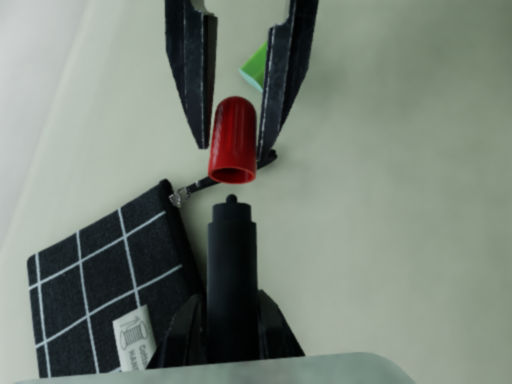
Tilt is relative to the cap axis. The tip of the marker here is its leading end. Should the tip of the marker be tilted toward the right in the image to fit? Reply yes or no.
yes

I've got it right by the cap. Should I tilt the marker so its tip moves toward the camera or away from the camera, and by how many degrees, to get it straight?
Tip away from the camera, 3.2°

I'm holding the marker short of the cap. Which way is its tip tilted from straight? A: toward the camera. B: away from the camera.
A

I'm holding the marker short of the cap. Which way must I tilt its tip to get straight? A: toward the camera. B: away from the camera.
B
